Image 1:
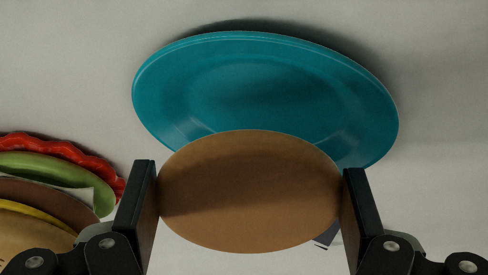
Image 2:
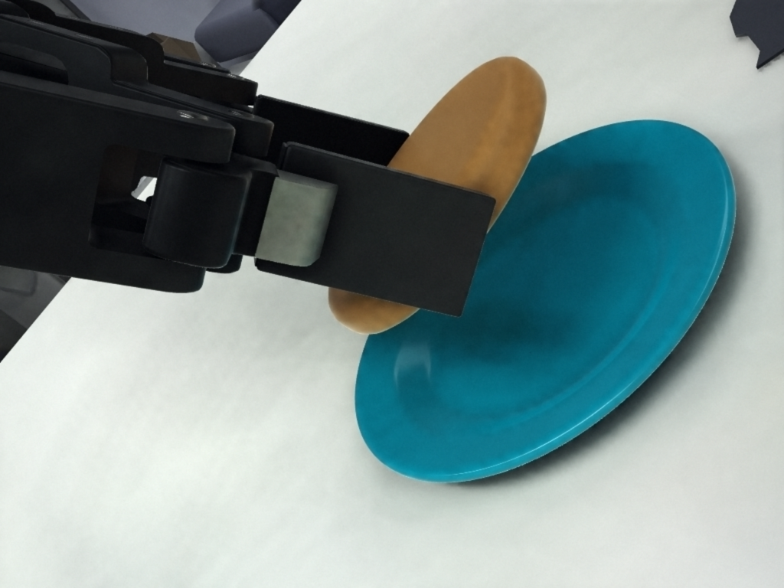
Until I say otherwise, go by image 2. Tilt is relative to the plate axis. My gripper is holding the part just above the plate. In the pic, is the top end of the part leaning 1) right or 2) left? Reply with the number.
2
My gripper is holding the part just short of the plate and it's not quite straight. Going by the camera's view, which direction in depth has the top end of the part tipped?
Away from the camera
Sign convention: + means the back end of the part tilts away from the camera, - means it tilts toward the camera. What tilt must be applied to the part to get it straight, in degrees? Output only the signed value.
-9
